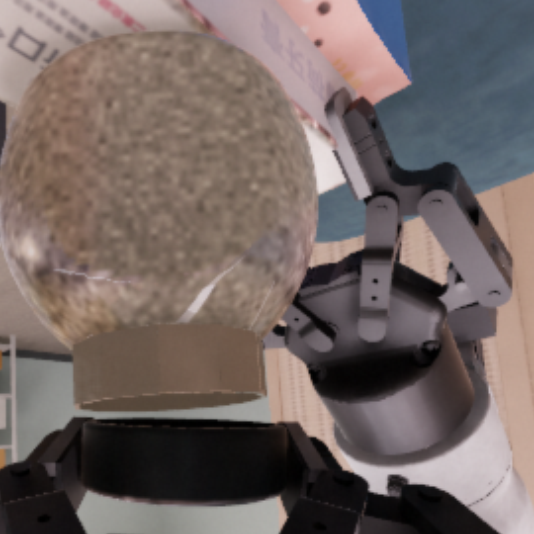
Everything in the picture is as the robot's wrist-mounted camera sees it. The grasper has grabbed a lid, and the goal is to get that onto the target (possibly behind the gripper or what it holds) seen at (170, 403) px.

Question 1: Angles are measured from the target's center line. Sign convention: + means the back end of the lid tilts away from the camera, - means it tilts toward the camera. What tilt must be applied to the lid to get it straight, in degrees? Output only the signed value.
-6

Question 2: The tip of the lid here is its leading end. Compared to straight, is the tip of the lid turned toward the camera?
Yes

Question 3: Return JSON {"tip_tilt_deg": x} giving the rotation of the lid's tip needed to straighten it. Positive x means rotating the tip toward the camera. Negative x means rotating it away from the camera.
{"tip_tilt_deg": -6}

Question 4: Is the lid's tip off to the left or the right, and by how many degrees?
The right, 4°

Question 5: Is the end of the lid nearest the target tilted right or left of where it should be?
right

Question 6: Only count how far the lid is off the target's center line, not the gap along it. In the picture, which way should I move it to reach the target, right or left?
left

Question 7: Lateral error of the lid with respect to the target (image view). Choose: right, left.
Right

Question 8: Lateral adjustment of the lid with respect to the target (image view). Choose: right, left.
Left
